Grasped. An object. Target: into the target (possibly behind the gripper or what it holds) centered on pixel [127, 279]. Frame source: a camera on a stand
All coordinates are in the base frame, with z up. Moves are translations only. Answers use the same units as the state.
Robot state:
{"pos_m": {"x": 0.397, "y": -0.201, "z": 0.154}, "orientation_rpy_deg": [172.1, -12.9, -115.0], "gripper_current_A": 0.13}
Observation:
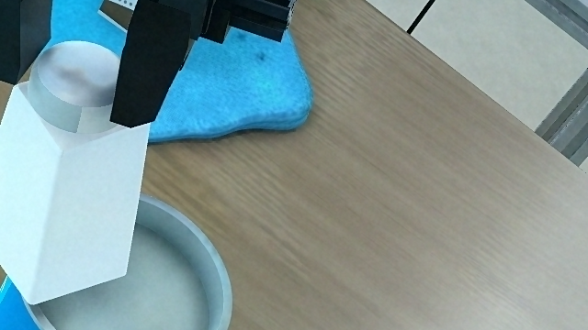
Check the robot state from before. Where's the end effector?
{"x": 0.397, "y": -0.201, "z": 0.154}
